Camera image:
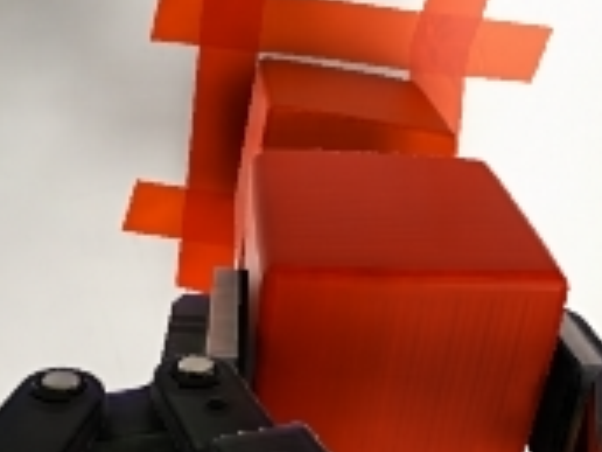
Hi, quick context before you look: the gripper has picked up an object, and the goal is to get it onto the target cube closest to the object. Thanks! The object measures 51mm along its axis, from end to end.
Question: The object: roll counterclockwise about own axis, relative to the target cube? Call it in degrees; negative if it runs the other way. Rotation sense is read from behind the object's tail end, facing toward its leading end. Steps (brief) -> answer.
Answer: Across its leading end, its midline runs from (244, 256) to (472, 263)
Matched to the target cube, that would run from (246, 244) to (469, 275)
So it's rolled about 7° counterclockwise
Final answer: 7

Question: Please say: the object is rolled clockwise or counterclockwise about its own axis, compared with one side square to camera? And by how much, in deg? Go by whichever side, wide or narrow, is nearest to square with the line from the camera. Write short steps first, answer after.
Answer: Across its leading end, its midline runs from (244, 256) to (472, 263)
Square to the camera, that would run from (249, 291) to (472, 228)
So it's rolled about 20° clockwise
Final answer: Clockwise, 20°

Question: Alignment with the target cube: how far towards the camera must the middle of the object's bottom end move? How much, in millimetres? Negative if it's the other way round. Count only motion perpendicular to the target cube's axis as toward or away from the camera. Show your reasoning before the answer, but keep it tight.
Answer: Leading end at (361, 260), target cube at (346, 211)
Gap along the axis ≈ 36.5 mm
Pushed straight on, it lands at (341, 192)
Its miss has a component of 20.2 px closer to the camera
Scale that way ≈ 3.61 px/mm
Offset = 20.2 / 3.61 = 5.6 mm
Final answer: -5.6
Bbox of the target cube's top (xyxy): [235, 104, 461, 306]
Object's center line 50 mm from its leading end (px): (399, 406)
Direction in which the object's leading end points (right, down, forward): [0.06, -0.42, 0.91]
